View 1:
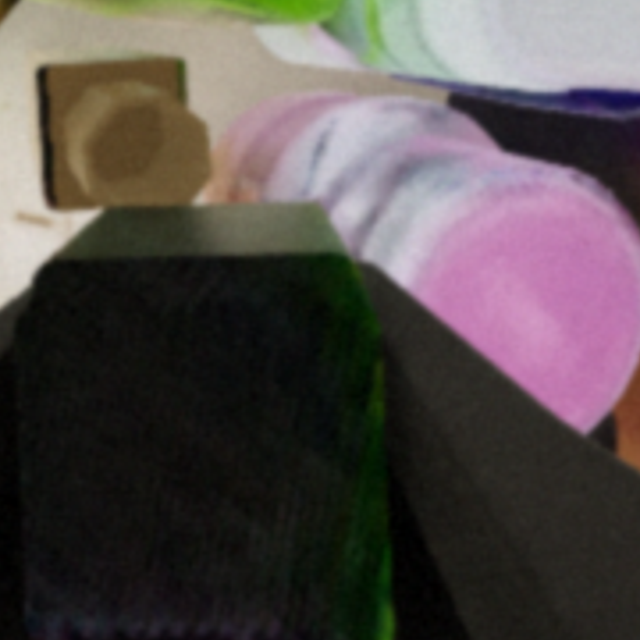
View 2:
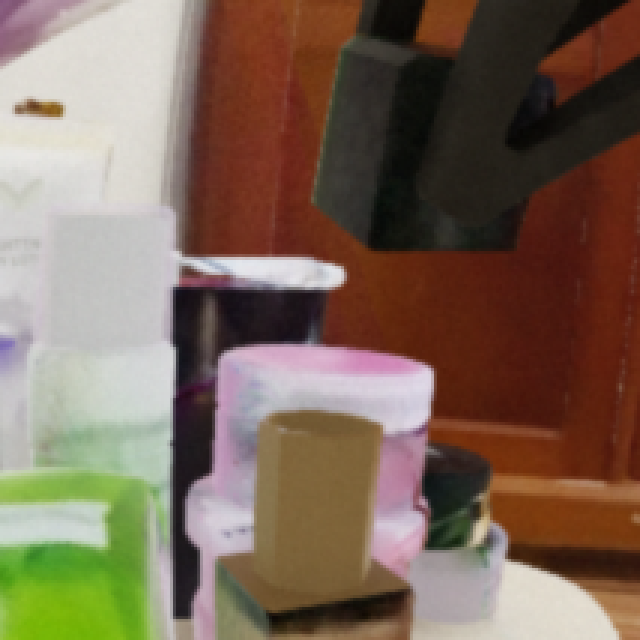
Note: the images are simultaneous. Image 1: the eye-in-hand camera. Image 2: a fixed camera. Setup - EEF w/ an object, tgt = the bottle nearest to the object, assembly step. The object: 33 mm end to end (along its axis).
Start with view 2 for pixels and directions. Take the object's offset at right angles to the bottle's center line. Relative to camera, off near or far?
Far

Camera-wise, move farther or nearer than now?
Nearer

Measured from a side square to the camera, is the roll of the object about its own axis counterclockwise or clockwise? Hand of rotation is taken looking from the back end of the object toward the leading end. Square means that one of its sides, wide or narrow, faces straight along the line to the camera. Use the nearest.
counterclockwise

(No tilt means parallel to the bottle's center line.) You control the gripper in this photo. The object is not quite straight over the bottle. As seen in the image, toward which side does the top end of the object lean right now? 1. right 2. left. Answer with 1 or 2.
1

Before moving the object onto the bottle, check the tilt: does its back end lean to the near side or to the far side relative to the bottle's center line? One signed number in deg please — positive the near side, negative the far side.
+21

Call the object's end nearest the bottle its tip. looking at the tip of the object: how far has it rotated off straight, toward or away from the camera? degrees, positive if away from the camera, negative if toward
+21°
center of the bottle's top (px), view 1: (149, 160)
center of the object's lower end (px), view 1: (214, 333)
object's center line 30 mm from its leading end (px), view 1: (201, 457)
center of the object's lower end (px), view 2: (412, 224)
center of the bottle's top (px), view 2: (321, 422)
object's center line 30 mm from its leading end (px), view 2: (448, 70)
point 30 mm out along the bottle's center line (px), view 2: (337, 260)
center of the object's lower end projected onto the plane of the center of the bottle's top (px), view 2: (389, 421)
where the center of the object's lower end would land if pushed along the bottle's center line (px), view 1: (145, 241)

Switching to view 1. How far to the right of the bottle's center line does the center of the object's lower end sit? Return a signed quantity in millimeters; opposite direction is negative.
-1

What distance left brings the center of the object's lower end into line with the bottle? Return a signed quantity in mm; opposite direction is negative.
-1
